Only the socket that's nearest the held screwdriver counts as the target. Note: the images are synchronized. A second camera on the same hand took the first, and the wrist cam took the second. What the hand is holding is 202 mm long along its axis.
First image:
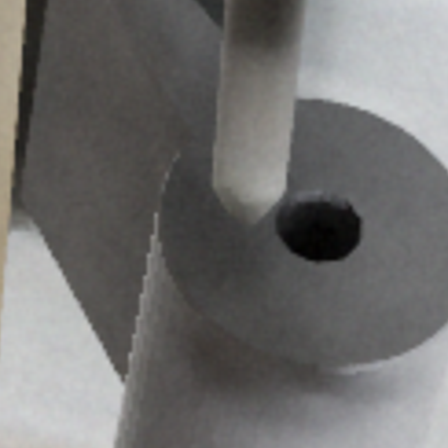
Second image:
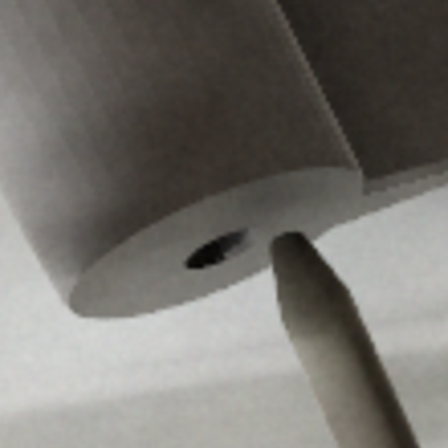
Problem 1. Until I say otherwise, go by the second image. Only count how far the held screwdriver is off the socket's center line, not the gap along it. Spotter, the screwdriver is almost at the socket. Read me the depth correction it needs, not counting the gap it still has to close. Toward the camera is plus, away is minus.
-4.7 mm

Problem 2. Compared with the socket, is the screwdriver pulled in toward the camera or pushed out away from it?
Pulled in

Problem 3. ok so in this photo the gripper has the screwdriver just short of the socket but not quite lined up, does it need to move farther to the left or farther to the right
farther to the left

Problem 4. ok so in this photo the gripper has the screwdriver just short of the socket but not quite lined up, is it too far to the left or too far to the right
too far to the right

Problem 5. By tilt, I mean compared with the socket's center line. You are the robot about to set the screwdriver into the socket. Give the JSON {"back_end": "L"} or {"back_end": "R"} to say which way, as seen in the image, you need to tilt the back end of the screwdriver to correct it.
{"back_end": "R"}

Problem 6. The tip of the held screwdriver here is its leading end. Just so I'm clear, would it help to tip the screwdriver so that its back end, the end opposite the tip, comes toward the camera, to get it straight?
No
